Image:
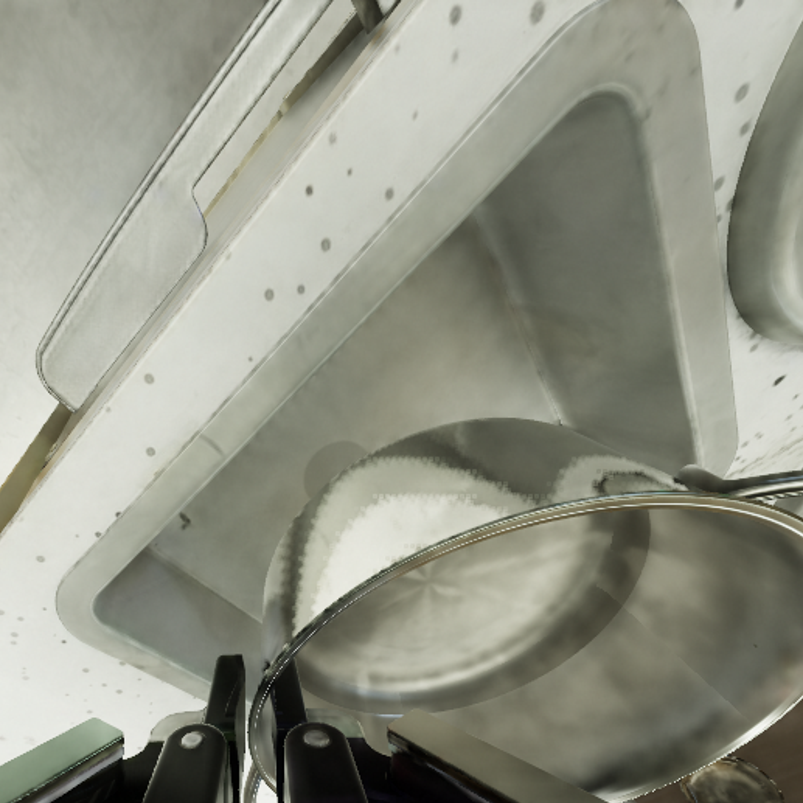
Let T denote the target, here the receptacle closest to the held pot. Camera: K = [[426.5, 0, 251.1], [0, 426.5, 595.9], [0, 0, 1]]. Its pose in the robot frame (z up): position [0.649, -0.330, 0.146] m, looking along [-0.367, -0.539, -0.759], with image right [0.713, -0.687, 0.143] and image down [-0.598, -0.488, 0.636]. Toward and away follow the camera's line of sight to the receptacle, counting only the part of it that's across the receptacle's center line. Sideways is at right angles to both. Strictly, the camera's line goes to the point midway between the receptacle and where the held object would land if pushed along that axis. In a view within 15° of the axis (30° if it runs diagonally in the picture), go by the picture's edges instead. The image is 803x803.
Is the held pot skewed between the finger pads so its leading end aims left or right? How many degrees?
1° left

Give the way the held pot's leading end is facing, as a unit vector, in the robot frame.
[0.10, -0.09, -0.99]

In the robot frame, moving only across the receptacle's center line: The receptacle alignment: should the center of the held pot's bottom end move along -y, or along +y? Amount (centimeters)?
0.8 cm -y

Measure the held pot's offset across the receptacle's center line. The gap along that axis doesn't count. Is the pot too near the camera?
Yes

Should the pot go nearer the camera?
No

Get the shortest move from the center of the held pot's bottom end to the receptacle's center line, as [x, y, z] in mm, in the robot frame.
[-3.9, -8.0, 0.0]

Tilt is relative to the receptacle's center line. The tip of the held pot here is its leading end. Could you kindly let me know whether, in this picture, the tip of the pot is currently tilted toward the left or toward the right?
The tip is tilted toward the right.

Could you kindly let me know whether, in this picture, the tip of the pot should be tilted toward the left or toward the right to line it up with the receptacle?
The tip should be tilted toward the left.

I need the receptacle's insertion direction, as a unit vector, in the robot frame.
[0.00, 0.00, -1.00]

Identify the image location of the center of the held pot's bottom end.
(427, 580)

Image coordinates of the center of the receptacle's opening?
(393, 548)

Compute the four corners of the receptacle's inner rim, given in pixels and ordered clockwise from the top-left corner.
(625, 49), (704, 482), (307, 733), (77, 615)

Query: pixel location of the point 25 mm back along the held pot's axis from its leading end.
(453, 629)

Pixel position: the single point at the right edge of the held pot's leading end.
(586, 493)

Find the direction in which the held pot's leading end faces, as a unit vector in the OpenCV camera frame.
[-0.01, -0.65, 0.76]

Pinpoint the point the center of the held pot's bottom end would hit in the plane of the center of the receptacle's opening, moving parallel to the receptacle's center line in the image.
(391, 531)
